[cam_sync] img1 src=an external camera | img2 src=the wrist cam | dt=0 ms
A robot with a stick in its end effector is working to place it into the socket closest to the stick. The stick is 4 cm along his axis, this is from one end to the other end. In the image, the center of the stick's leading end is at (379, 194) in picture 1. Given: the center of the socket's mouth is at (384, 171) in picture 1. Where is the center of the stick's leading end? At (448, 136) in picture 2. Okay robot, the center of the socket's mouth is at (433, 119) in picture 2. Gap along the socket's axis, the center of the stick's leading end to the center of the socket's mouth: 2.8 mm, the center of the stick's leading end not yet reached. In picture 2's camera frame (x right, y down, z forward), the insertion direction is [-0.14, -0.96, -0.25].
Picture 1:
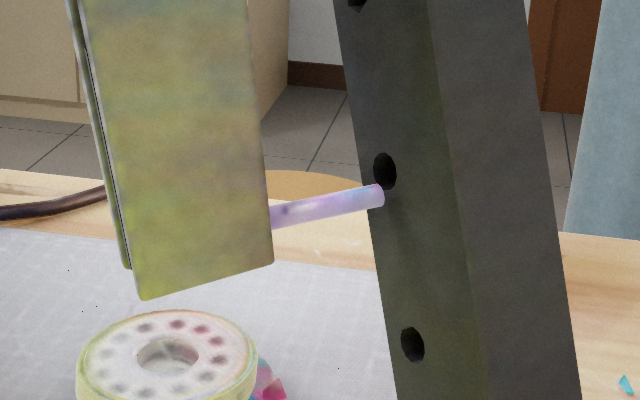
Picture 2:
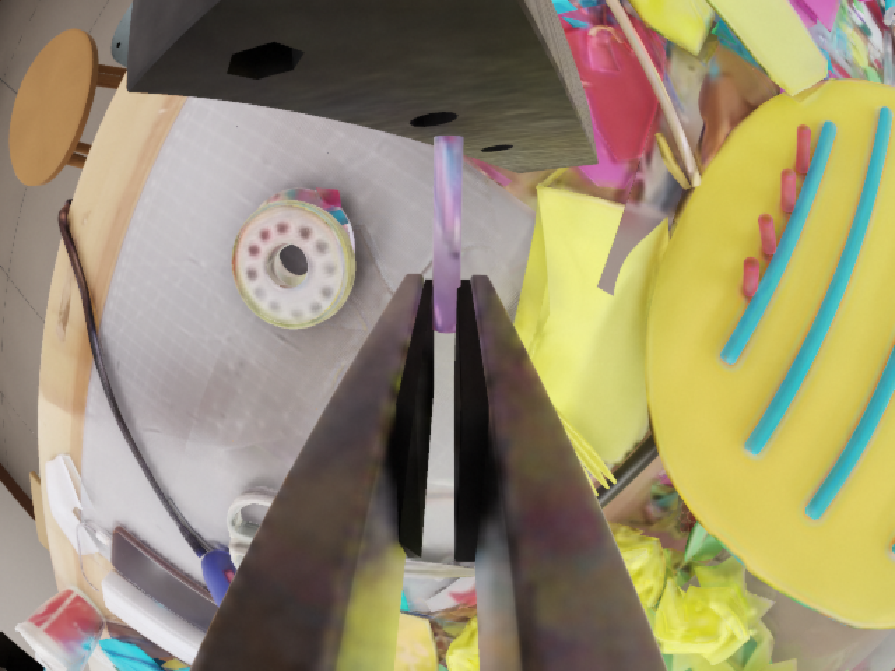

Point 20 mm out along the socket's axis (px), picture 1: (311, 186)
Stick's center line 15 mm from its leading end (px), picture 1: (319, 207)
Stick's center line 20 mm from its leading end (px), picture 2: (447, 233)
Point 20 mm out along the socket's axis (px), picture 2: (448, 220)
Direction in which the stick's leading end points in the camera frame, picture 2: [0.01, -0.94, -0.34]
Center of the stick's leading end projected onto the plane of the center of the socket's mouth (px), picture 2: (446, 123)
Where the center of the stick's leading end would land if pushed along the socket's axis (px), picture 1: (389, 192)

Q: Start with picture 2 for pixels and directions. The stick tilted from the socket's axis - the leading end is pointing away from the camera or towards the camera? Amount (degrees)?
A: 5 degrees towards

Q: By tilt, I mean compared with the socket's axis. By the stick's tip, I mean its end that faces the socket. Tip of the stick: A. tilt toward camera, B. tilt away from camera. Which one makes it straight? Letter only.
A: B

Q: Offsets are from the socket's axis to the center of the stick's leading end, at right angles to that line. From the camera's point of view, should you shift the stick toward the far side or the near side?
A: The near side

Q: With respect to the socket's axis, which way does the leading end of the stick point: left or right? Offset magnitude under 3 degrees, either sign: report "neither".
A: Right

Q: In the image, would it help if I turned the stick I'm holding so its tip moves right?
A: No

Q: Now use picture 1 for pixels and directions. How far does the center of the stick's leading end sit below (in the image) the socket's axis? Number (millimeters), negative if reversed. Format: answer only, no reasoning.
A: 5.0

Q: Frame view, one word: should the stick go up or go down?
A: up
